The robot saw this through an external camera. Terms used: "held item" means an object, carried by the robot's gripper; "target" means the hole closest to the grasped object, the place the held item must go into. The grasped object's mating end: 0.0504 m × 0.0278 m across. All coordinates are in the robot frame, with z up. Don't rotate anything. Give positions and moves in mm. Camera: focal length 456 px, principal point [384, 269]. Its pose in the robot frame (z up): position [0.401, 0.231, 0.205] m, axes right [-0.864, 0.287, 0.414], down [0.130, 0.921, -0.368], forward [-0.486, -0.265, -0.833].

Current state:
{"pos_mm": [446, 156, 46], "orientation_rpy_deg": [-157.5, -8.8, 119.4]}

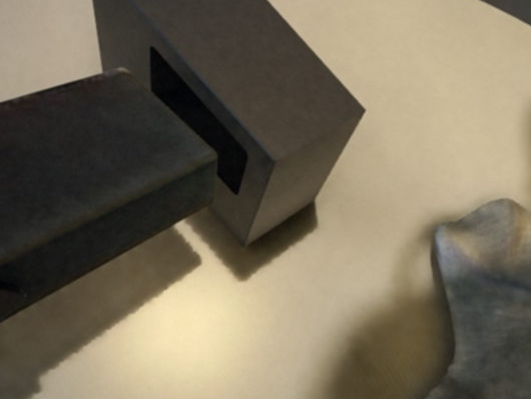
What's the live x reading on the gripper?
446

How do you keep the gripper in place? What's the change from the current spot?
[0, 0, 0]

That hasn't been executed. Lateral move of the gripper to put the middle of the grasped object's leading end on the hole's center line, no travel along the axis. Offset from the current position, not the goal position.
[0, 0, 0]

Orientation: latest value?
[-157.5, -8.8, 119.4]
